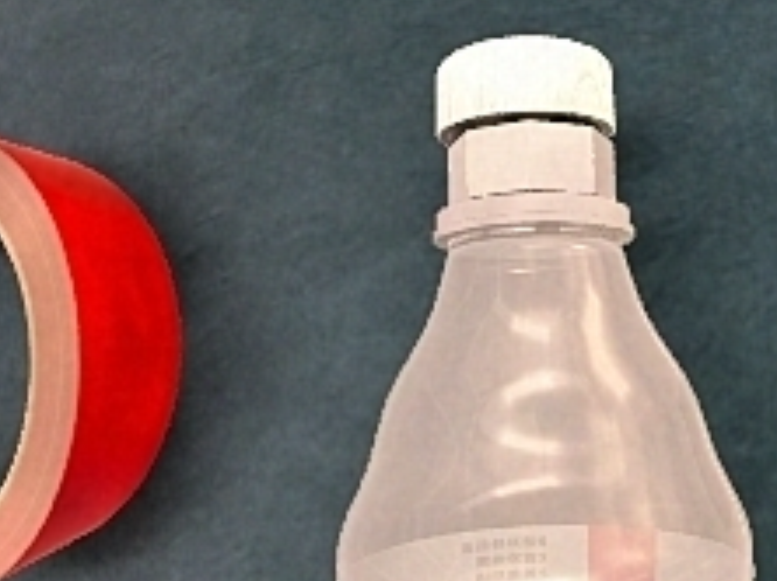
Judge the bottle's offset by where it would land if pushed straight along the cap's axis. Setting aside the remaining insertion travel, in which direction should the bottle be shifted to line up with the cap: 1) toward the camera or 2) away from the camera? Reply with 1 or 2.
2
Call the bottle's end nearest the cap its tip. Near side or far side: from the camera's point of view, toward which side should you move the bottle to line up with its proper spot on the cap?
Far side
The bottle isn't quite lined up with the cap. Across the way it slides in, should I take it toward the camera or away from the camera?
away
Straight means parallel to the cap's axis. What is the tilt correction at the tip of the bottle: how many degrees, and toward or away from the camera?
2° toward the camera
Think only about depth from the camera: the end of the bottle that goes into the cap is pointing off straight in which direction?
Away from the camera
